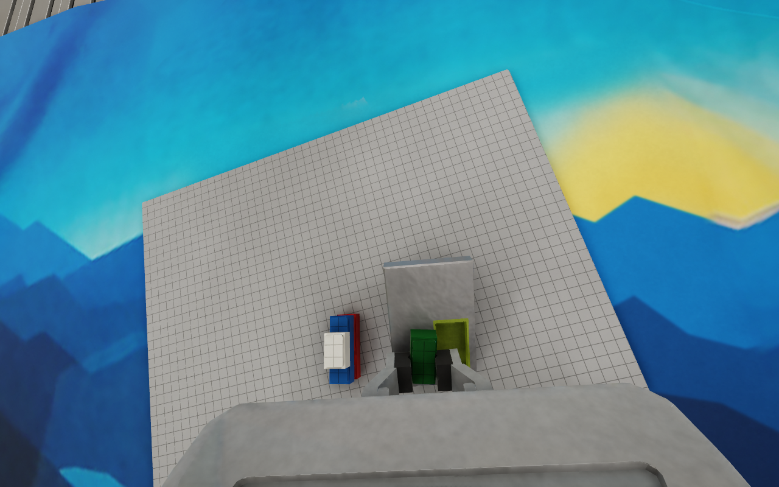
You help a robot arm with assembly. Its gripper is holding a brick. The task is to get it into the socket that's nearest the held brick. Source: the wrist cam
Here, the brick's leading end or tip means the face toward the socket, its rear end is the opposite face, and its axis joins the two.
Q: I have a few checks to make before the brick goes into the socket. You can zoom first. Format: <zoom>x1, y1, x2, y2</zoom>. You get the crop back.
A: <zoom>370, 270, 540, 440</zoom>
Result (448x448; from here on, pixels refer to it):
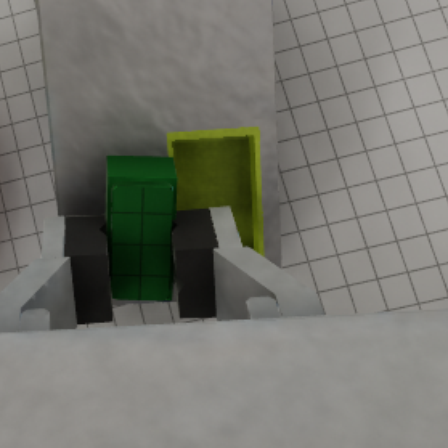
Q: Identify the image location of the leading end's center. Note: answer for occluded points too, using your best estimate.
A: [138, 215]
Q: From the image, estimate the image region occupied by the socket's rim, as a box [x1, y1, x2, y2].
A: [172, 135, 259, 270]
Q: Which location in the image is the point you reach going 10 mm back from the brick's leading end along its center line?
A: [140, 240]
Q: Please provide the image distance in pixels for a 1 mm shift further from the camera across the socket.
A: 3.7
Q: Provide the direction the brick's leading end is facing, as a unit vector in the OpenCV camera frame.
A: [0.04, -0.22, 0.97]
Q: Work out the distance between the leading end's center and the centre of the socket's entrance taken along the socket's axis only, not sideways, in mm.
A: 1
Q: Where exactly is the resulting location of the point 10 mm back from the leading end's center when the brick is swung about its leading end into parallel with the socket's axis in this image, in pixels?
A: [140, 240]
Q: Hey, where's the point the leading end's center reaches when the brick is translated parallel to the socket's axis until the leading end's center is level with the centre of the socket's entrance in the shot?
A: [137, 212]
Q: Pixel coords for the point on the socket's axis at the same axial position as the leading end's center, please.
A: [217, 208]
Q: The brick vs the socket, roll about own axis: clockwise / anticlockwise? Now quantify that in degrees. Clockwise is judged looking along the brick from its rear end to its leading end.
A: 6° clockwise
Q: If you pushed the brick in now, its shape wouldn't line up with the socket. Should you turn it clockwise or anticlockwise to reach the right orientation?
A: Turn it anticlockwise.
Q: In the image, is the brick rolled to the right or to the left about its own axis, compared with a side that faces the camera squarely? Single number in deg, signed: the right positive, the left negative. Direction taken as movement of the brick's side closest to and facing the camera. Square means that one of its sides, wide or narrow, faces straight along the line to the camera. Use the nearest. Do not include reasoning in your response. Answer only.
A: 7
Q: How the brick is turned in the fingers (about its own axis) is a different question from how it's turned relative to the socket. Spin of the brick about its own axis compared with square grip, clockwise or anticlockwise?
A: clockwise
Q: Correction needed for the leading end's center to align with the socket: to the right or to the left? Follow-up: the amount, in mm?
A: 19 mm right
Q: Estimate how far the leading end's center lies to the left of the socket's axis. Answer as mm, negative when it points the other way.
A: 19
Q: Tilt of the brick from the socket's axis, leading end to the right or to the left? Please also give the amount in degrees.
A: 0°
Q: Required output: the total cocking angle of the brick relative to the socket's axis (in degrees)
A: 0
